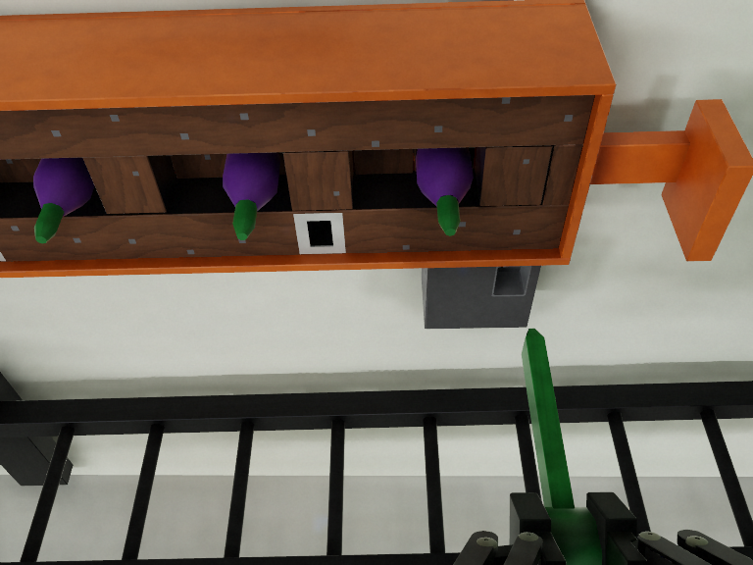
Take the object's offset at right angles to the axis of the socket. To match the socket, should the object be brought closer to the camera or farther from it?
Closer

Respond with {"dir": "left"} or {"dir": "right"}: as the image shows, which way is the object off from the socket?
{"dir": "right"}

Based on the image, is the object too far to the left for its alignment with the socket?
No
